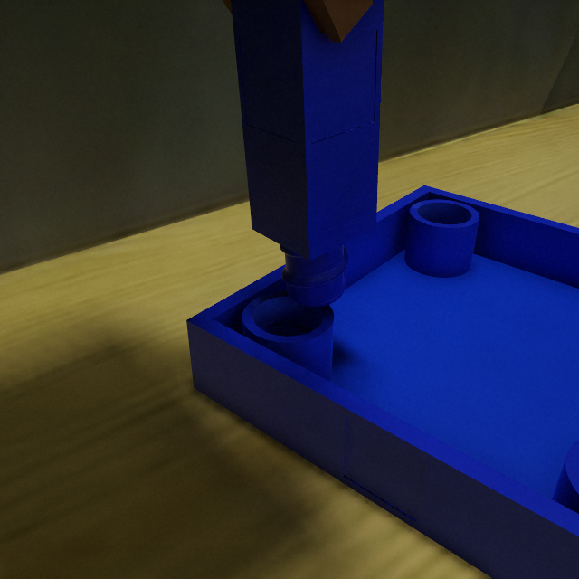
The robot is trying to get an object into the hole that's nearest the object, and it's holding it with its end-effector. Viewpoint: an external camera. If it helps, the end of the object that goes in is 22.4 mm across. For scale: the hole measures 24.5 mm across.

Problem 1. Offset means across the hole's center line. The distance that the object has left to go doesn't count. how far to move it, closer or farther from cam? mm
closer, 11.0 mm

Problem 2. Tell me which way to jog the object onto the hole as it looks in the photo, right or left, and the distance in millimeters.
Left, 9.6 millimeters

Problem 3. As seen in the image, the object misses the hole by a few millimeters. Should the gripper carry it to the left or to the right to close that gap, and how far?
To the left, 9.6 mm

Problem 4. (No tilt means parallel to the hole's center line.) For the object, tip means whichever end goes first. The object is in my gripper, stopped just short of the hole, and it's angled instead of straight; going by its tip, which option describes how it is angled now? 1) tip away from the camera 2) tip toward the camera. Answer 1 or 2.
1

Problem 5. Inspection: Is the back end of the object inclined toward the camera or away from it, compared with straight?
The back end is inclined 2° toward the camera.
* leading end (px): (315, 291)
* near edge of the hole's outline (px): (287, 336)
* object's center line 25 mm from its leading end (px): (314, 229)
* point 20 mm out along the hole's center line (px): (288, 264)
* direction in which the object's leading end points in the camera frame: [0.05, 0.84, 0.55]
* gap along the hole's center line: 2.9 mm
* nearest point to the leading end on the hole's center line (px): (288, 308)
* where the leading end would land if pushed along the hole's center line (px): (315, 298)
